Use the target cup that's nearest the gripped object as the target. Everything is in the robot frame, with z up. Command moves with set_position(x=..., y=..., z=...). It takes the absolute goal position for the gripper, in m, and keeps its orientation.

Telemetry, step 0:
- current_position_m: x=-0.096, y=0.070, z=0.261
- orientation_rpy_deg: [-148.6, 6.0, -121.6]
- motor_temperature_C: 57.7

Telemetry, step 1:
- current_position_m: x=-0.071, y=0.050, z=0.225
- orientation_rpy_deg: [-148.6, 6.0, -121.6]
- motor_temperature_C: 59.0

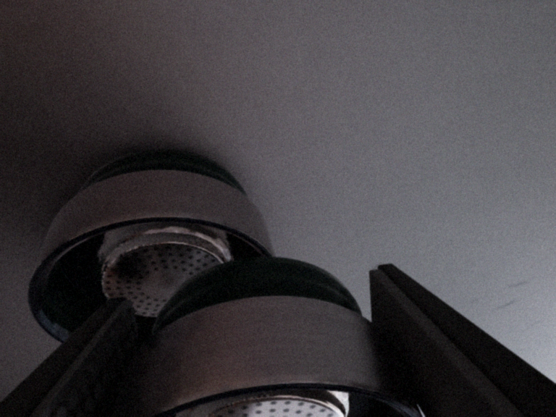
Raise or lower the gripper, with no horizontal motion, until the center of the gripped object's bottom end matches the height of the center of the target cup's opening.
set_position(x=-0.071, y=0.050, z=0.215)
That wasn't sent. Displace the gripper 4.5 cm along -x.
set_position(x=-0.116, y=0.050, z=0.225)
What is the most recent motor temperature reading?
59.0 C
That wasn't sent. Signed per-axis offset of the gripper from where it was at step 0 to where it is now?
x=0.025, y=-0.020, z=-0.036
